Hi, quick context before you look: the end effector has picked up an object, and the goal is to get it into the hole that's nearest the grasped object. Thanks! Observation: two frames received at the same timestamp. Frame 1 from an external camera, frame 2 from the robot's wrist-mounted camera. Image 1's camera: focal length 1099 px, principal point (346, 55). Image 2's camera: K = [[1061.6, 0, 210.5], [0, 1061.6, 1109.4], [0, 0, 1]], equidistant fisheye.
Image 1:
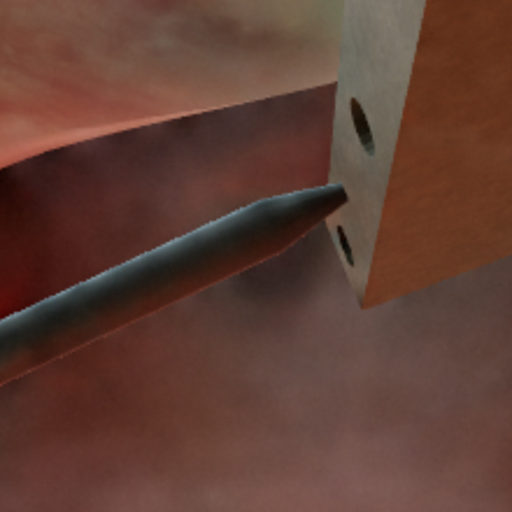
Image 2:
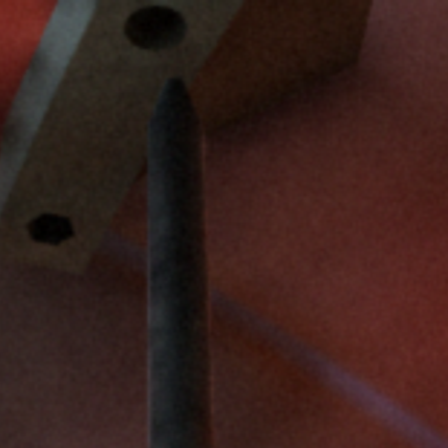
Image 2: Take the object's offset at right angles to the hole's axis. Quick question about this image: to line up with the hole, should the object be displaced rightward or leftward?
It should be displaced leftward.
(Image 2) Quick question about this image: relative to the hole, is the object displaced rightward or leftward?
It's displaced rightward.
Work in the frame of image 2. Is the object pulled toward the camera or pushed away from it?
pushed
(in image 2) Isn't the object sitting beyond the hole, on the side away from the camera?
Yes
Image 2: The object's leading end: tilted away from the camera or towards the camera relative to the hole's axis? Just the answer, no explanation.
Towards
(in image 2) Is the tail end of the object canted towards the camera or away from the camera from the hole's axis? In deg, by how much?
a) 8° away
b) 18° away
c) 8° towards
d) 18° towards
a
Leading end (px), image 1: (344, 191)
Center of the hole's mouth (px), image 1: (362, 127)
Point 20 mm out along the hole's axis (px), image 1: (165, 193)
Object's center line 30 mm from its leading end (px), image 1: (61, 321)
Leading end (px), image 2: (174, 83)
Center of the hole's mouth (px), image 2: (155, 28)
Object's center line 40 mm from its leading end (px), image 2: (173, 363)
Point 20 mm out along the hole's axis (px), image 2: (152, 126)
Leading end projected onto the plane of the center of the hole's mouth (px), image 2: (174, 69)
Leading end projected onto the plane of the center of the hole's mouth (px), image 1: (374, 181)
